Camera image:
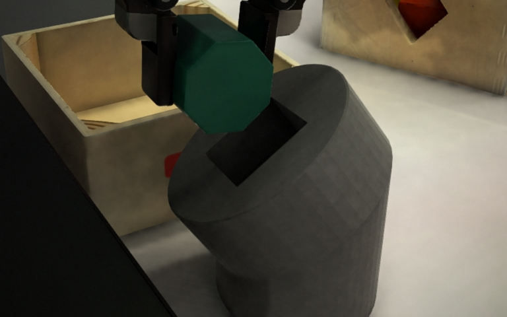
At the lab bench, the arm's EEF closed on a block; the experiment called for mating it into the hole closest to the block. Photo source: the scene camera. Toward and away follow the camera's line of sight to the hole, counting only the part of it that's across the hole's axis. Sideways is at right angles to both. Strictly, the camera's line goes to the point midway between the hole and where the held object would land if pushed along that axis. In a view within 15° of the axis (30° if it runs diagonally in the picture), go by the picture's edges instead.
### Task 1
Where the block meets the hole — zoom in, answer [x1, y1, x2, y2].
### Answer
[100, 0, 390, 290]
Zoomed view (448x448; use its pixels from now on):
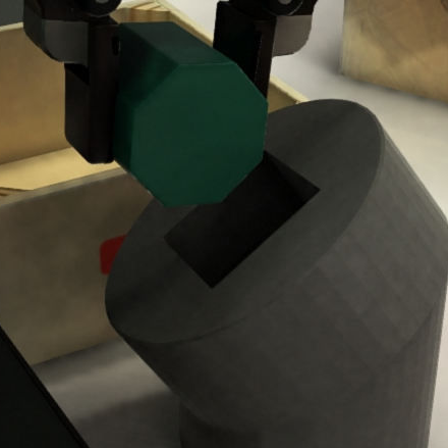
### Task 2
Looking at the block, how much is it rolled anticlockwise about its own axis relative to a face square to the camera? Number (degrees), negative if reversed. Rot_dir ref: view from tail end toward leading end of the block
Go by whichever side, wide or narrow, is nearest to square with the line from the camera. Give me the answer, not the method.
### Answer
5
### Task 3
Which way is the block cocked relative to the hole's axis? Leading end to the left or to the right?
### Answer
right
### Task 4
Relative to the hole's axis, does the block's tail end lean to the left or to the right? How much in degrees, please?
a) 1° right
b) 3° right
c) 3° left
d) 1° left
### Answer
c
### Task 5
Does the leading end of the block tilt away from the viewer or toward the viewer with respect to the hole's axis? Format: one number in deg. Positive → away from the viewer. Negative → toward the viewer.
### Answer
7
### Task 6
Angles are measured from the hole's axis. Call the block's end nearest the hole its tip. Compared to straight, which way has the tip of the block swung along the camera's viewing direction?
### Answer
Away from the camera
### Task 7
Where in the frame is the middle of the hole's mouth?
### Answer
[237, 214]
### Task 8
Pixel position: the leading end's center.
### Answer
[210, 155]
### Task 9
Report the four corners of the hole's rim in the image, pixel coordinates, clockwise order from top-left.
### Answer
[160, 237], [261, 147], [322, 189], [211, 289]
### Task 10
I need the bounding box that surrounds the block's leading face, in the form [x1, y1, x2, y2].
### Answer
[156, 108, 268, 207]
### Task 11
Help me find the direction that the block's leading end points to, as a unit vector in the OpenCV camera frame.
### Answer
[0.56, 0.59, 0.59]
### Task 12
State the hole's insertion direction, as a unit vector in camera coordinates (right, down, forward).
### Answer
[0.56, 0.67, 0.49]
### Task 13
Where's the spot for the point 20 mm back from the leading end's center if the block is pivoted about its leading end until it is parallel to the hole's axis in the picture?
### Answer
[166, 101]
